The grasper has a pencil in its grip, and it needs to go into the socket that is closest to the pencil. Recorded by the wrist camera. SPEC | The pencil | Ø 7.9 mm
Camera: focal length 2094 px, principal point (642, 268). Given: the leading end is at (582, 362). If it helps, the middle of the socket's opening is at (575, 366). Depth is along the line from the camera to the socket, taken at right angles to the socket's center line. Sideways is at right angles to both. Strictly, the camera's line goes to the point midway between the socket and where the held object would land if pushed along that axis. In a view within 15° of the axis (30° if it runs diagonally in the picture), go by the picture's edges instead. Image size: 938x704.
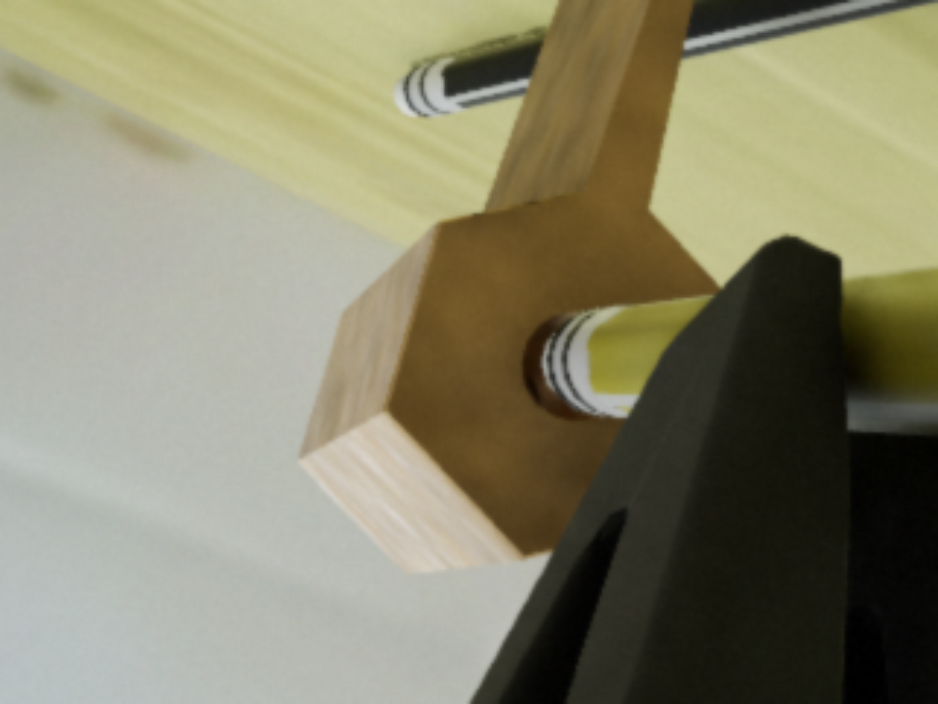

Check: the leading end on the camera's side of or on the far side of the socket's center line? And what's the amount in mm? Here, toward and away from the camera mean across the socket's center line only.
0.0 mm

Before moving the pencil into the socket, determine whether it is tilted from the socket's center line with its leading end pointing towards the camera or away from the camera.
Away

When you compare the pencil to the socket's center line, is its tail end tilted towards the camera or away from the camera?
Towards

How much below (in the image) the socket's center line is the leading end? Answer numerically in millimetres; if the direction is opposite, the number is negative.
-0.1

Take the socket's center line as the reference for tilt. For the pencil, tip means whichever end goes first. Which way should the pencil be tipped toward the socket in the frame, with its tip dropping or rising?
dropping

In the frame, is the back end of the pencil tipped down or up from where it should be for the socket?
down

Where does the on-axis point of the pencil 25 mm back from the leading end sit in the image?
(667, 359)

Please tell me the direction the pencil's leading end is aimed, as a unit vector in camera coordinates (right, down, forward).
[-0.25, 0.05, 0.97]

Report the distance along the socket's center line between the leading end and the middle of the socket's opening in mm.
2.1 mm

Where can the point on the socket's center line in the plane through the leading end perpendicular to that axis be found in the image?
(582, 363)
